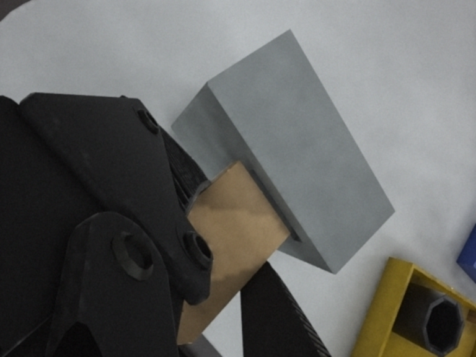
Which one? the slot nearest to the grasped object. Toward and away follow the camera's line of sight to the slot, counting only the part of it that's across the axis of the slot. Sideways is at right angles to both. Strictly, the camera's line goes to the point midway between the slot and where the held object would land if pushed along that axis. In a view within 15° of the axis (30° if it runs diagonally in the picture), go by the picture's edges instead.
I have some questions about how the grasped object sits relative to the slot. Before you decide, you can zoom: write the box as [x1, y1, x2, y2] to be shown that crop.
[130, 90, 330, 290]
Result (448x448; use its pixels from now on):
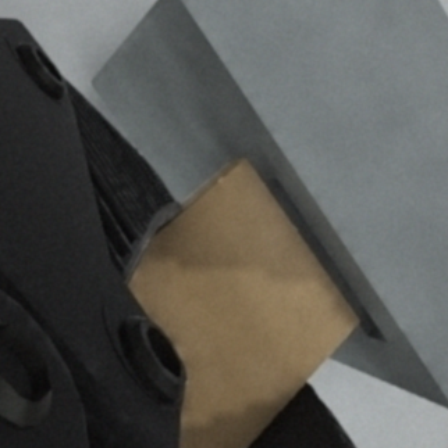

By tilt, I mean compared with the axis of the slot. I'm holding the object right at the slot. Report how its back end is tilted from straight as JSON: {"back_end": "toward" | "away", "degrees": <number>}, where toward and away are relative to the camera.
{"back_end": "toward", "degrees": 6}

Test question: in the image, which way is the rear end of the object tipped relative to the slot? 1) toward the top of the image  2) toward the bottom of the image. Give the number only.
2

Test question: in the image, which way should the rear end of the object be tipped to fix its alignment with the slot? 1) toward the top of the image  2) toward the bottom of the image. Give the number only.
1

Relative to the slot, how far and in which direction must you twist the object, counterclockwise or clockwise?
Twist it 2° counterclockwise.

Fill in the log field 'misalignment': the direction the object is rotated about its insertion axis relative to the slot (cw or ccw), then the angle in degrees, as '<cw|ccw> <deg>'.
cw 2

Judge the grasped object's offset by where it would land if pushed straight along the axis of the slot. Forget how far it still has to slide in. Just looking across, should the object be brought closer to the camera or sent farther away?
farther away

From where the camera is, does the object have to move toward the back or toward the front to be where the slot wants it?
back
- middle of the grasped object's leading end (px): (296, 242)
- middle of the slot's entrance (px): (324, 261)
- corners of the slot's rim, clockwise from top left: (260, 179), (277, 177), (388, 343), (367, 336)
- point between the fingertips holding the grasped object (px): (210, 313)
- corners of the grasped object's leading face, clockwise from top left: (229, 160), (246, 156), (361, 321), (341, 318)
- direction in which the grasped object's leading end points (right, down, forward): [0.68, -0.61, 0.41]
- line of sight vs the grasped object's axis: 65 degrees
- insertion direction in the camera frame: [0.75, -0.59, 0.30]
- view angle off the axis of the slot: 71 degrees
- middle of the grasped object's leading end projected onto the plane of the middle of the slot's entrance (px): (312, 229)
